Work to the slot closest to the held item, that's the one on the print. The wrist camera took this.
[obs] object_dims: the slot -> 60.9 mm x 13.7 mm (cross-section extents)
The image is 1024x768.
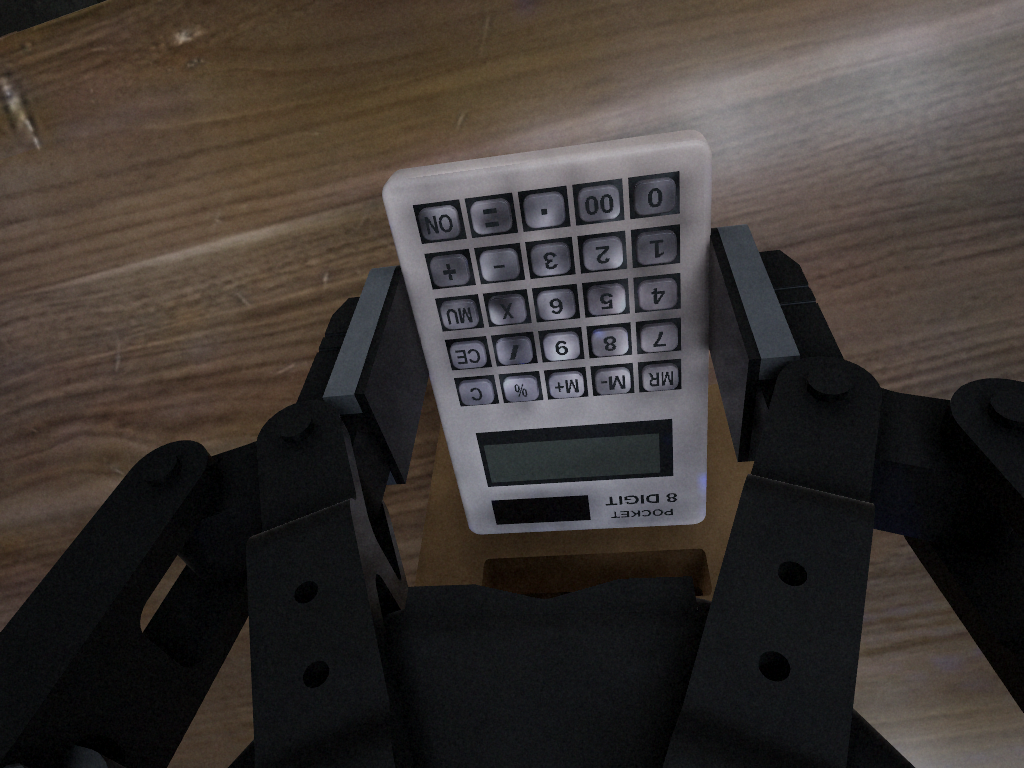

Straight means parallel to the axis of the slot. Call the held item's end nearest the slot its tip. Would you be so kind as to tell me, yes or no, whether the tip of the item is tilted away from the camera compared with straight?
No
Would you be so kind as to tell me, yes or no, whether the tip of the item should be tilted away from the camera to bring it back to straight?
Yes
